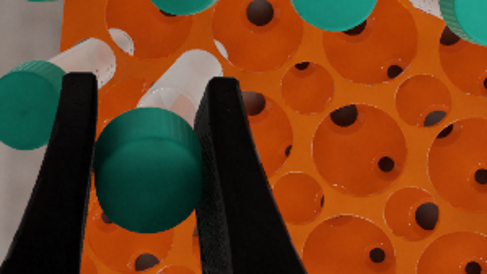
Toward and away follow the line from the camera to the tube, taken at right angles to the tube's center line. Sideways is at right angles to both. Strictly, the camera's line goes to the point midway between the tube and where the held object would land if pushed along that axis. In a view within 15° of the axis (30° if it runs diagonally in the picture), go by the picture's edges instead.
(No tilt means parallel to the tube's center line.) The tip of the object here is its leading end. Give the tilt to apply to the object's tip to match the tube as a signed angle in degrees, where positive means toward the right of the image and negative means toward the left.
+17°

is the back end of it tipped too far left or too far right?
right
